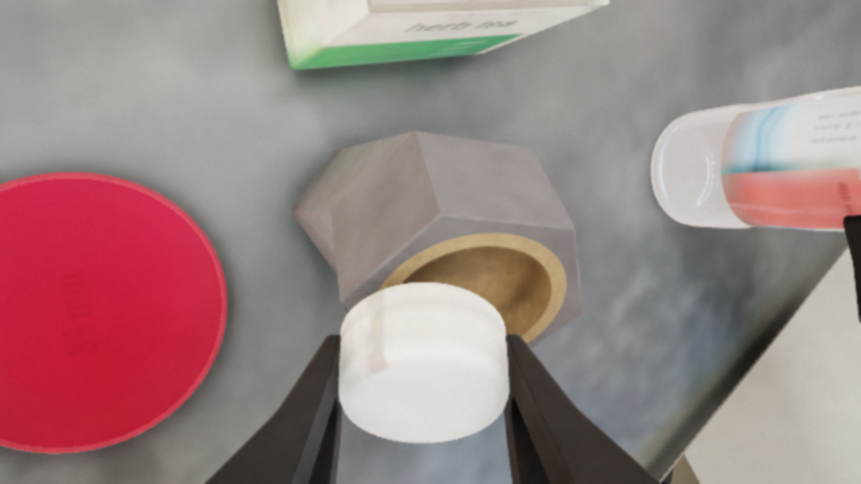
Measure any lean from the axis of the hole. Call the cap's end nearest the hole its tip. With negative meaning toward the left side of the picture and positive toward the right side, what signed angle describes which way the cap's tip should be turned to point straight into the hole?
-9°

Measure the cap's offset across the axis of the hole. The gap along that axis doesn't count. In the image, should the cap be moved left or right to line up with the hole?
Right

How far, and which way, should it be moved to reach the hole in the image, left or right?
13.9 mm right

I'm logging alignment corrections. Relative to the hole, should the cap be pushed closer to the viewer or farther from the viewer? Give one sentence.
It should be pushed farther from the viewer.

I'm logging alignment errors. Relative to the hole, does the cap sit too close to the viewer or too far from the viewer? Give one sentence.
It sits too close to the viewer.
